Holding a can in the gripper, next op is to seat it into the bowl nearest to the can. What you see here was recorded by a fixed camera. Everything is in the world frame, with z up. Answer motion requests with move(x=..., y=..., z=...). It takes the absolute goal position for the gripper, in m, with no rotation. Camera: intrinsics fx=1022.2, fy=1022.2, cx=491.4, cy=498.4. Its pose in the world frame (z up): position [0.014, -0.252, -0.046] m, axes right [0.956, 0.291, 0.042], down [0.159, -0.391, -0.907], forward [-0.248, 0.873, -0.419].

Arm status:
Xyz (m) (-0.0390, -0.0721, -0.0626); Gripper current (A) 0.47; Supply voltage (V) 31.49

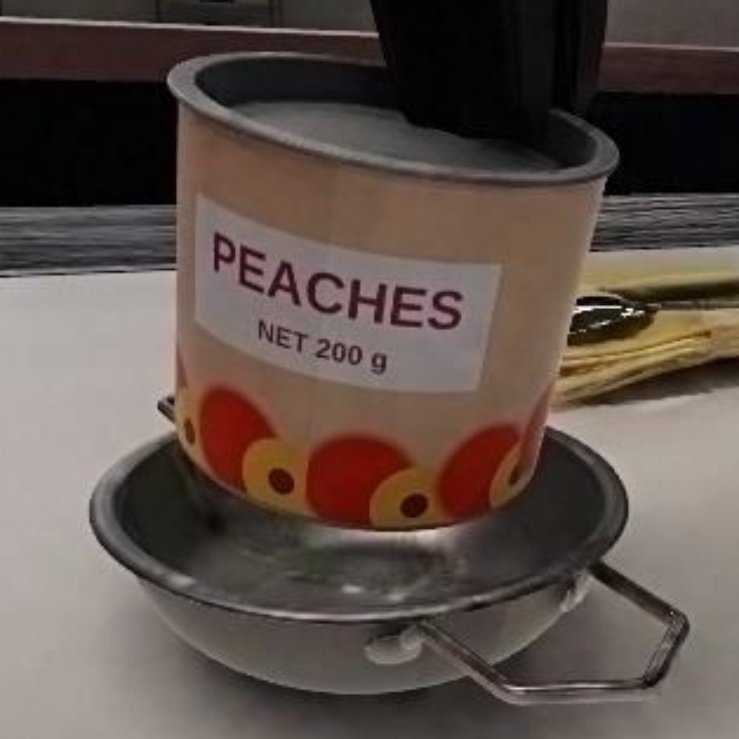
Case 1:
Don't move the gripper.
move(x=-0.0390, y=-0.0721, z=-0.0626)
